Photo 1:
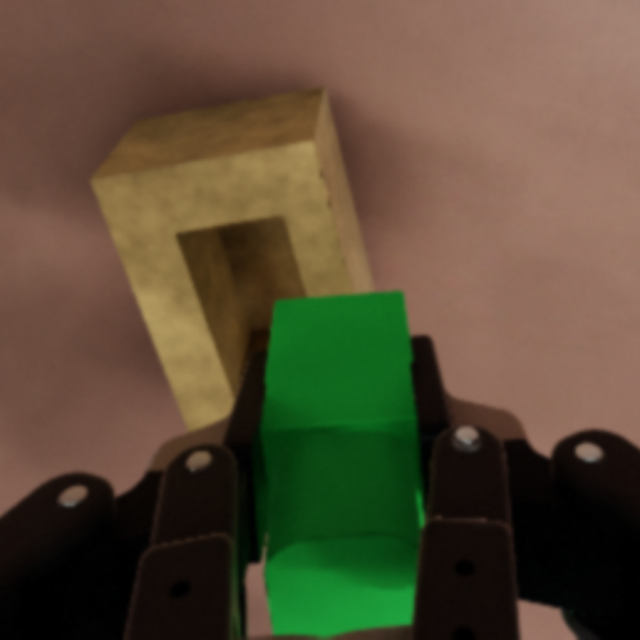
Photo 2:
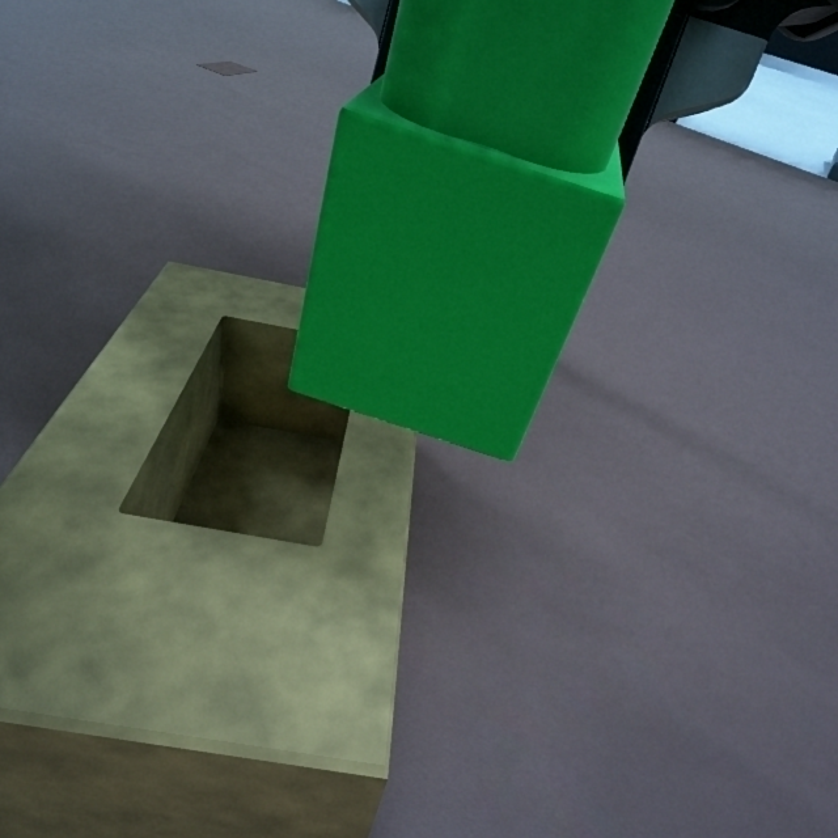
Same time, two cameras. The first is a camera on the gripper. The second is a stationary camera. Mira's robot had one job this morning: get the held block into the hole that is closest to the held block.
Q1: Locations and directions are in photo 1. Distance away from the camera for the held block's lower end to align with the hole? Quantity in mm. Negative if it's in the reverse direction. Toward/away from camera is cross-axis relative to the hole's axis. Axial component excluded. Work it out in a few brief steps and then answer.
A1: Photo 1: leading end at (348, 395), hole at (257, 312)
Photo 2: leading end at (438, 321), hole at (263, 411)
Let g be the gap along the axis, d the offset away from photo 1's camera, and s the offset to the right in photo 1
s ≈ 28.3 mm
In photo 1 it looks 14.5 mm out along the axis: 0.68 g + 0.73 d - 0.07 s = 14.5
In photo 2 it looks 17.3 mm out along the axis: 0.79 g - 0.53 d - 0.3 s = 17.3
Solving: g = 29.4 mm, d = -4.8 mm
So: 4.8
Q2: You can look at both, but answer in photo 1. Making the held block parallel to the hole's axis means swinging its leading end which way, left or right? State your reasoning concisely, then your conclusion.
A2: Leading end at (348, 395)
50 mm back along its center line: (352, 615)
If it were straight, that would be at (336, 618)
The difference has a component of 14.9 px right
At about 5.35 px/mm, that's 14.9 / 5.35 = 2.8 mm
Its tail end leans asin(2.8 / 50) = 3° that way, so its leading end points left
So: Right
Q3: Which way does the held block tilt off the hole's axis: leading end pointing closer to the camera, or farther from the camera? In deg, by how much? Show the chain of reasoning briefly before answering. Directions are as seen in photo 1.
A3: Leading end at (348, 395)
50 mm back along its center line: (352, 615)
If it were straight, that would be at (336, 618)
The difference has a component of 4.6 px closer to the camera
At about 3.54 px/mm, that's 4.6 / 3.54 = 1.3 mm
Its tail end leans asin(1.3 / 50) = 1° that way, so its leading end points farther from the camera
So: 1° farther
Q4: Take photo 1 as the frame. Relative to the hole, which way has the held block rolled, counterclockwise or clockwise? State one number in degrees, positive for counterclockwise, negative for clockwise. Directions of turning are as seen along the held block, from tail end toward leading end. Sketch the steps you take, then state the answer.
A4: Across its leading end, its midline runs from (287, 400) to (408, 390)
Matched to the hole, that would run from (288, 406) to (407, 383)
So it's rolled about 8° clockwise
So: -8
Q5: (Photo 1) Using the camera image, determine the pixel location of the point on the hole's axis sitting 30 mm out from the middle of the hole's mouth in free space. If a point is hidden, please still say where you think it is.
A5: (237, 395)
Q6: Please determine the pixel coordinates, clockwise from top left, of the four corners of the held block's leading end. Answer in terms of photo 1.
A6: (274, 299), (403, 289), (413, 480), (298, 489)
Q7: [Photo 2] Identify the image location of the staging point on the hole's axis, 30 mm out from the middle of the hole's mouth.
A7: (275, 270)
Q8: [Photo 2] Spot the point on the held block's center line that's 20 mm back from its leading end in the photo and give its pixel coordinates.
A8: (473, 207)
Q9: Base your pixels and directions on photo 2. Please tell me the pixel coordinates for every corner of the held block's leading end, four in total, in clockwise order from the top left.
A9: (389, 226), (539, 275), (512, 465), (285, 390)
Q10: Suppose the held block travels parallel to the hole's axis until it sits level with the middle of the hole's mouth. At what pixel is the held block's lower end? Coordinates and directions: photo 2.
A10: (406, 456)
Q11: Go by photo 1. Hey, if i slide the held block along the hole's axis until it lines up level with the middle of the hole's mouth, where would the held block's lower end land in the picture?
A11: (352, 313)
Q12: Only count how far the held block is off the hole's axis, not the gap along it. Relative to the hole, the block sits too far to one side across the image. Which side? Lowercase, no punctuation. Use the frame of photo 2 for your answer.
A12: right
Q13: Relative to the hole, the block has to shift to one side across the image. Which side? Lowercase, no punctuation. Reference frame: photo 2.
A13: left
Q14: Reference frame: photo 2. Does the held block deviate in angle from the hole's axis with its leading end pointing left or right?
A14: Left
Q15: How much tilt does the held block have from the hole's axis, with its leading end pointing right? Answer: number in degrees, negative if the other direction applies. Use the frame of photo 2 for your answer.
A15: -4
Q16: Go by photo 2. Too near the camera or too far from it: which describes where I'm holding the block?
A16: Too near the camera.
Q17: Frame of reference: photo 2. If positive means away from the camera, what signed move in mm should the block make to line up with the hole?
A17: +6.7 mm
